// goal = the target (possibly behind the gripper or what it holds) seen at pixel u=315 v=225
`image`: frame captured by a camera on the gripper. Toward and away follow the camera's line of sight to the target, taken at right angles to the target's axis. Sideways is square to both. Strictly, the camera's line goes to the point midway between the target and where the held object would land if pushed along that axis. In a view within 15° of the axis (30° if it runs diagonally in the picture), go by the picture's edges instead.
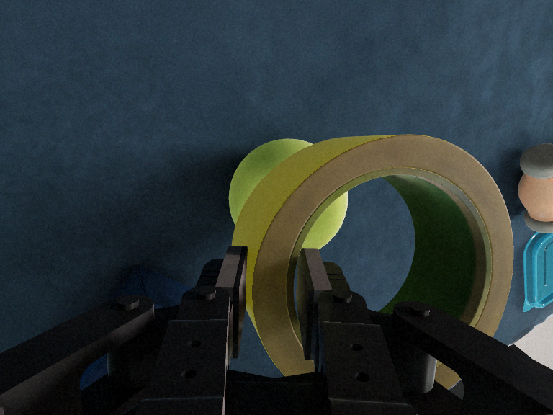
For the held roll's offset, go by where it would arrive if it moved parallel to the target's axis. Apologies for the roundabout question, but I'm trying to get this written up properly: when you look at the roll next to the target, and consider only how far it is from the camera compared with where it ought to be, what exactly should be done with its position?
Move it closer to the camera
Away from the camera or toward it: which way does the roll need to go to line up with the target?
toward
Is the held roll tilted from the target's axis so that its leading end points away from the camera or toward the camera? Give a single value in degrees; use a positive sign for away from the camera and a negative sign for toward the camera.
20
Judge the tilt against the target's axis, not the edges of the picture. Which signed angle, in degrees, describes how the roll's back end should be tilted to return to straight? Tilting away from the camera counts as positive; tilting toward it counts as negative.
+20°
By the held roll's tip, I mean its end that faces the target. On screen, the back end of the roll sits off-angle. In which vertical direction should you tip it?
Down
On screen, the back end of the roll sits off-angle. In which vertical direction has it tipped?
Up
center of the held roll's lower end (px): (342, 247)
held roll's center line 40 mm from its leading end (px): (383, 272)
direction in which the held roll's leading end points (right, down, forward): [-0.24, -0.14, 0.96]
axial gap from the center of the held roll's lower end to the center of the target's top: 18 mm
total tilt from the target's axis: 21 deg
